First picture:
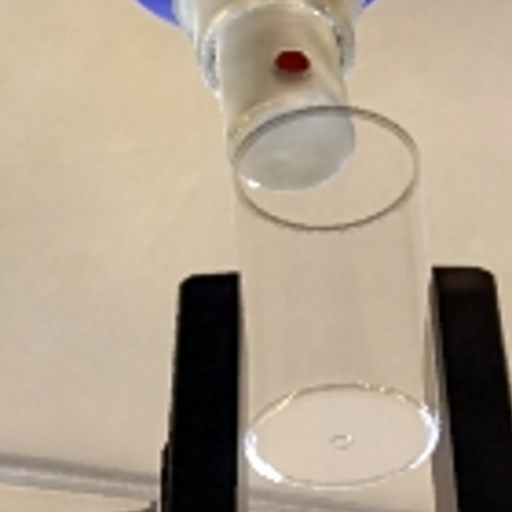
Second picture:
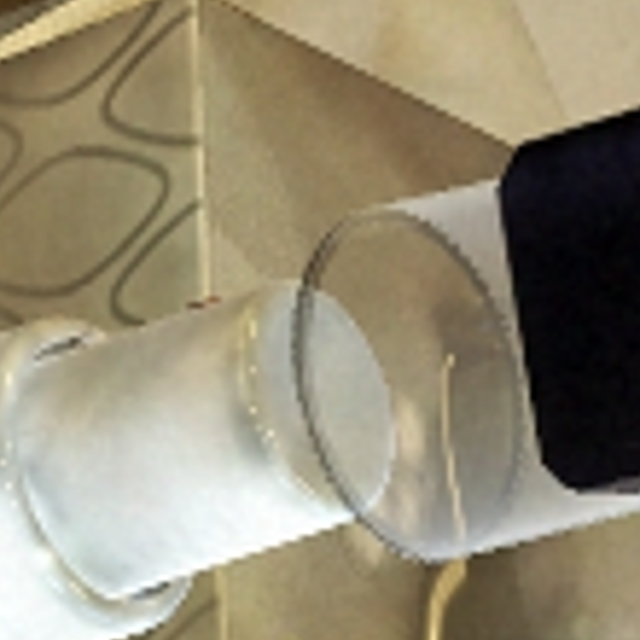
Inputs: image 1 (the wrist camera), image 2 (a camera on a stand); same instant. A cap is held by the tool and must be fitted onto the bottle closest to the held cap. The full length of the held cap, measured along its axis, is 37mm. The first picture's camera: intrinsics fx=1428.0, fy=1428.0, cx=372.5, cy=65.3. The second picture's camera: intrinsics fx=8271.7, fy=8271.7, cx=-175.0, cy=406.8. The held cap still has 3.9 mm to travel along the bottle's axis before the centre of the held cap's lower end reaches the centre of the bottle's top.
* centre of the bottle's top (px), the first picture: (291, 149)
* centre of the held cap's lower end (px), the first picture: (326, 170)
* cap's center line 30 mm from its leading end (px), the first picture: (338, 384)
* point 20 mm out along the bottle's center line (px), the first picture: (306, 270)
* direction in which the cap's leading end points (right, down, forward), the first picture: [-0.07, -0.71, 0.71]
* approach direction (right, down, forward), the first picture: [-0.13, -0.63, 0.77]
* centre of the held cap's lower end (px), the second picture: (408, 384)
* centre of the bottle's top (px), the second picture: (324, 395)
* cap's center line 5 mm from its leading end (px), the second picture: (469, 369)
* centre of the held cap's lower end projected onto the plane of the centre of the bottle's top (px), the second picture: (360, 401)
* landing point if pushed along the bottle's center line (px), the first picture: (323, 148)
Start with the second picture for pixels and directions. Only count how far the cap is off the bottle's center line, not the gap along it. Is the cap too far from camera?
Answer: Yes
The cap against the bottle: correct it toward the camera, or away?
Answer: toward the camera
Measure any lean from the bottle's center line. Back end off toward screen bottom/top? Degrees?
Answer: Toward screen bottom, 5°
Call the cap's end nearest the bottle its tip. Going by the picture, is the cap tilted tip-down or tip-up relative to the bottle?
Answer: tip-up
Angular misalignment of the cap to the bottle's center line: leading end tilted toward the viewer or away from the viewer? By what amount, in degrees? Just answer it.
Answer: away, 5°
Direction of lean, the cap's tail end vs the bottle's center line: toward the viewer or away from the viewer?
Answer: toward
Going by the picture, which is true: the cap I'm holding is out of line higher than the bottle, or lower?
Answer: lower
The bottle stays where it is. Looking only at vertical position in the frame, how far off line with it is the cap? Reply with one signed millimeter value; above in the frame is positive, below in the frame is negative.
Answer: -1 mm
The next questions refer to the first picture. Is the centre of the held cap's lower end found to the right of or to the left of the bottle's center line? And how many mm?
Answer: right, 4 mm
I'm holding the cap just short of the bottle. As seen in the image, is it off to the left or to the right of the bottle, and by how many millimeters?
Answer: To the right, 4 mm
